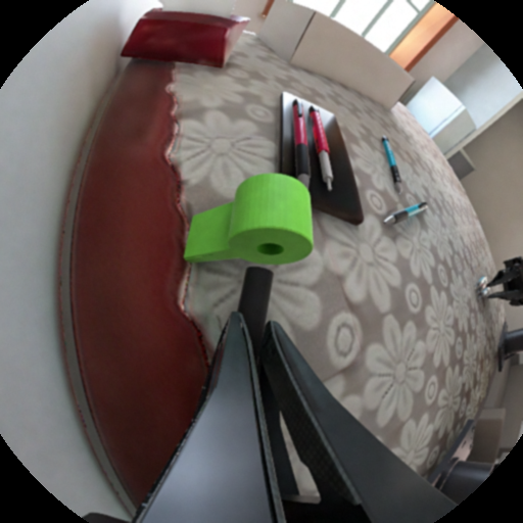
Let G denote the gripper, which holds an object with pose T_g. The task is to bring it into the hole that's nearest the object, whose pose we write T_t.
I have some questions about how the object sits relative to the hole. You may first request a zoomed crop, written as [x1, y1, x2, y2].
[170, 160, 350, 340]
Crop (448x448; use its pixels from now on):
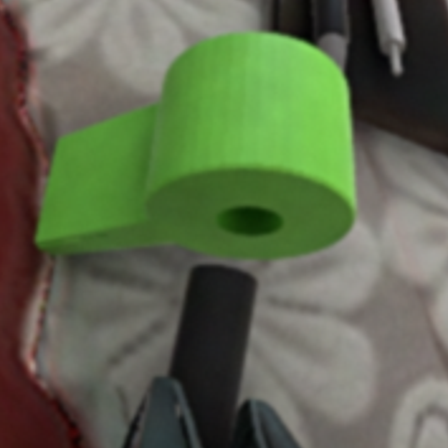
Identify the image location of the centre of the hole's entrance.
(249, 221)
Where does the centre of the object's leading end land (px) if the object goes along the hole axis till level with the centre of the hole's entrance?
(228, 204)
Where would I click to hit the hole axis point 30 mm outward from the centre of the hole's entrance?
(240, 409)
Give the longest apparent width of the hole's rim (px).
69
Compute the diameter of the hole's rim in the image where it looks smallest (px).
29
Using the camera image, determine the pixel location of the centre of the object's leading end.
(223, 277)
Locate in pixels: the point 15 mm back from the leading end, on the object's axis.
(204, 379)
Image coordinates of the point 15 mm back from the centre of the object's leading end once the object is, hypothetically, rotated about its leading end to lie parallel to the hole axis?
(216, 381)
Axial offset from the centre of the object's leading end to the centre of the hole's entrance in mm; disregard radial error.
12 mm
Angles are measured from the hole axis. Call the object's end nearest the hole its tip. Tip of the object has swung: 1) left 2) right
2
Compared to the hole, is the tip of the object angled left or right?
Right.
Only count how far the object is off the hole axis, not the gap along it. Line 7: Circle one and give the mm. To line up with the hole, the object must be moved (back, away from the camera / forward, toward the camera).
Back, away from the camera, 6 mm
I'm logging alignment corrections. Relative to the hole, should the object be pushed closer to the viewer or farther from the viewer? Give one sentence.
It should be pushed farther from the viewer.
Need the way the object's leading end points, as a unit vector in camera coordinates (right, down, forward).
[0.17, -0.91, 0.38]
